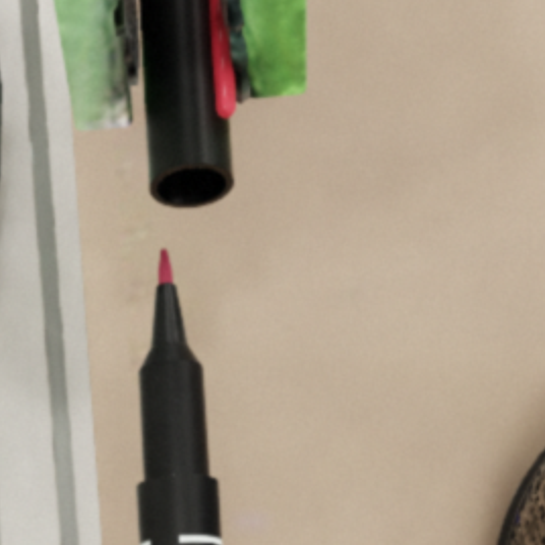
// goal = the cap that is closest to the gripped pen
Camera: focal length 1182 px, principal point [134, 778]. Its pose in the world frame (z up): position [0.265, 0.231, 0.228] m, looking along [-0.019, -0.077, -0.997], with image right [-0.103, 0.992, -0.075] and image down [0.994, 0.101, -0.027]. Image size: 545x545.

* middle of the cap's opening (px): [191, 186]
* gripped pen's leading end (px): [163, 248]
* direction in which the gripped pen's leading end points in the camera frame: [-0.06, -1.00, 0.00]
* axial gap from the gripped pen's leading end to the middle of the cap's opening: 5.8 mm
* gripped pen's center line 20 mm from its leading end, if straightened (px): [173, 400]
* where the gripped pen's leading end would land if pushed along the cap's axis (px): [161, 204]
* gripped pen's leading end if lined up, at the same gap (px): [194, 231]
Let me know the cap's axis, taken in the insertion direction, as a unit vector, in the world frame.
[-0.99, -0.17, 0.01]
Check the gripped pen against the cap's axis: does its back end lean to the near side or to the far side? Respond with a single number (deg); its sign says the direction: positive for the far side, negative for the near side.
1.1
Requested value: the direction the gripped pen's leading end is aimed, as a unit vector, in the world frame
[-0.99, -0.16, 0.03]
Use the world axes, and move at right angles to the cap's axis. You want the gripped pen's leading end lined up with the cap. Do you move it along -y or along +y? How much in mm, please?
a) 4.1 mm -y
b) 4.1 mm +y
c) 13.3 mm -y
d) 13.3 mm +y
b
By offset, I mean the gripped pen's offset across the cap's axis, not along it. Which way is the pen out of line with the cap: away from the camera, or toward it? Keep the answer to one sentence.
It is out of line away from the camera.
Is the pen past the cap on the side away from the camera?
Yes
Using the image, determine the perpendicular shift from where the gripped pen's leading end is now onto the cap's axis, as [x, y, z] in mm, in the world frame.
[-0.6, 4.1, 3.8]
